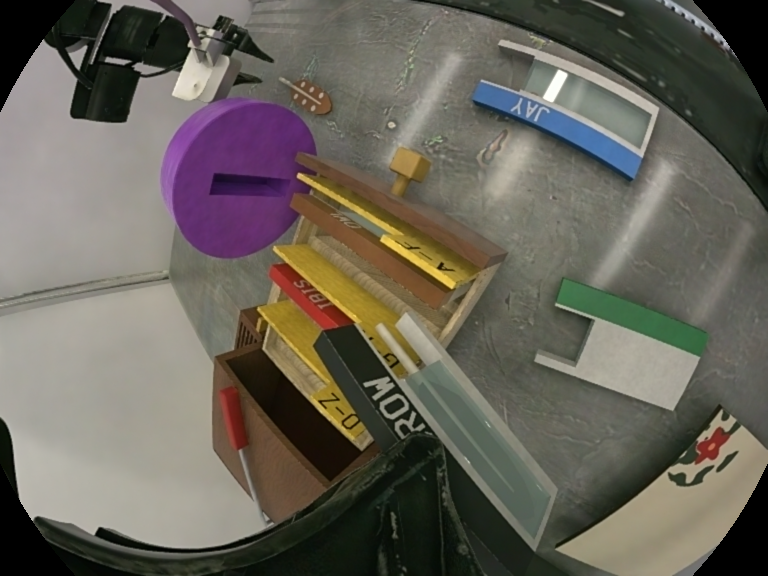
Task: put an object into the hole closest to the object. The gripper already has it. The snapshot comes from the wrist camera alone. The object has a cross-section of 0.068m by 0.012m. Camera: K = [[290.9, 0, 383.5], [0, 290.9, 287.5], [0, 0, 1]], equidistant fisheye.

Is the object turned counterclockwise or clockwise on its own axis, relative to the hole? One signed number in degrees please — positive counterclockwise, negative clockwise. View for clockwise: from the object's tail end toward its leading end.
0

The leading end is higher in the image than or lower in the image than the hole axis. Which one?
Lower

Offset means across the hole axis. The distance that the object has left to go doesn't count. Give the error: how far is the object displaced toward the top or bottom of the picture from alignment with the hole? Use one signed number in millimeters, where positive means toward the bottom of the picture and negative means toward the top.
+23.6 mm

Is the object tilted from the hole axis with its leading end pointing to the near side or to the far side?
Far side

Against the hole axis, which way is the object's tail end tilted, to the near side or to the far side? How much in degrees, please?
3° to the near side

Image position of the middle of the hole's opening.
(252, 186)

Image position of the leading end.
(369, 326)

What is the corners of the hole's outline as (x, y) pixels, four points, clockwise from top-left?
(213, 172), (290, 179), (285, 197), (209, 195)

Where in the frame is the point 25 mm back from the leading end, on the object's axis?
(397, 364)

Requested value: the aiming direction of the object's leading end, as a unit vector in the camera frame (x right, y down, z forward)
[-0.57, -0.70, 0.42]

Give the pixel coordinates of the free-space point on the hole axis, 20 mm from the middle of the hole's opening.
(265, 194)

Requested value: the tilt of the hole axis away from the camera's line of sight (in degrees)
36

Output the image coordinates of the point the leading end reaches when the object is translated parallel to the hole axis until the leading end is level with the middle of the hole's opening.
(236, 211)
